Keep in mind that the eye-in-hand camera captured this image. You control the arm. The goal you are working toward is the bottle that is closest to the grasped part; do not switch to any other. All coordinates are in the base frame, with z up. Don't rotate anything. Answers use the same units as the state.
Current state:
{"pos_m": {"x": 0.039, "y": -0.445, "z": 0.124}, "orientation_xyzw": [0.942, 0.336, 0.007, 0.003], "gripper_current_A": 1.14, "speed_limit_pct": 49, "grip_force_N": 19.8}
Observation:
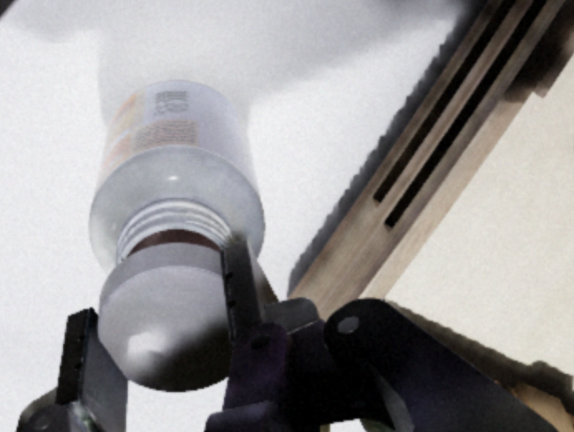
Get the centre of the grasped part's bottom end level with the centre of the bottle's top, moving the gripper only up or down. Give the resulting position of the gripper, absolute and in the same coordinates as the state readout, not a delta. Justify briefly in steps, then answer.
Now at {"x": 0.039, "y": -0.445, "z": 0.124}
Move by {"x": 0.000, "y": 0.000, "z": -0.027}
x: 0.039 + 0.000 = 0.039
y: -0.445 + 0.000 = -0.445
z: 0.124 - 0.027 = 0.097
Final answer: {"x": 0.039, "y": -0.445, "z": 0.097}
